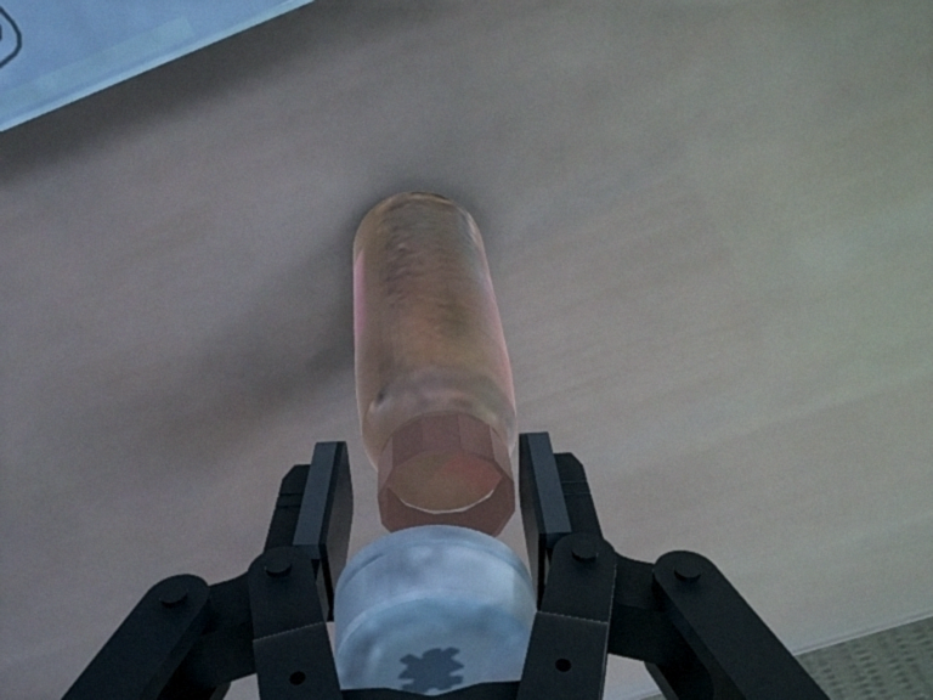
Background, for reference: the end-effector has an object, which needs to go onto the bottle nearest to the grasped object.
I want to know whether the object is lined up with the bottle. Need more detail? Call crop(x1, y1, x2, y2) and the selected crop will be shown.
crop(190, 310, 580, 700)
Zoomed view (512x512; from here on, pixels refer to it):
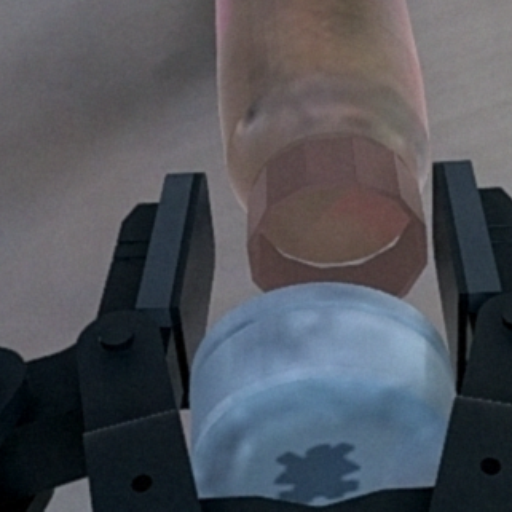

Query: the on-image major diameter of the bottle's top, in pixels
182

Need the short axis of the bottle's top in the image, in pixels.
139

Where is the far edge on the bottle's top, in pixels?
x=341, y=321

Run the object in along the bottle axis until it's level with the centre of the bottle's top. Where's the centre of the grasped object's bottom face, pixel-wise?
x=316, y=225

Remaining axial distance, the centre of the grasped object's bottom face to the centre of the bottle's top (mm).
37.3 mm

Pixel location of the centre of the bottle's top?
x=338, y=254

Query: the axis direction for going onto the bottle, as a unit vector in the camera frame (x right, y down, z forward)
[-0.06, -0.51, 0.86]

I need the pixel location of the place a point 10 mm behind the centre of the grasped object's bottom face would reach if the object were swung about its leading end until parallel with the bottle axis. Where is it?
x=323, y=430

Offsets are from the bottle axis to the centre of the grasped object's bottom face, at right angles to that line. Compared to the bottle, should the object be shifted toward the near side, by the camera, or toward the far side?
Toward the far side, 7.4 mm.

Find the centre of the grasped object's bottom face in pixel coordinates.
x=321, y=378

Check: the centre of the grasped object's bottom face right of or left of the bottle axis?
Left

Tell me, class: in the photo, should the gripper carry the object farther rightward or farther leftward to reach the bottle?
It should carry it farther rightward.

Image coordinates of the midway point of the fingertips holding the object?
x=322, y=223

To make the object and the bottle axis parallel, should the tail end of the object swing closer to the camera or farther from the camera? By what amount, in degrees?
0 deg

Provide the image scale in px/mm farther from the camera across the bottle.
4.0
